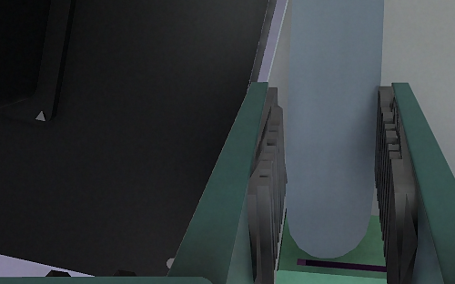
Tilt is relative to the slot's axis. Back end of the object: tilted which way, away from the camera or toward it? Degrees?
Toward the camera, 9°
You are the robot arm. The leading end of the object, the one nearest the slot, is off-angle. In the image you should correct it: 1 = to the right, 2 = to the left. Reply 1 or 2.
2
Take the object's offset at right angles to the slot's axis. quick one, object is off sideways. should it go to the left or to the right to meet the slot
to the right
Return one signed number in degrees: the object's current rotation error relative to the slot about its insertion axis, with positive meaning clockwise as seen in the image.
-3
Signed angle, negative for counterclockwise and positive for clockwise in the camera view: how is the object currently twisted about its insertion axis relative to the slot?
-3°
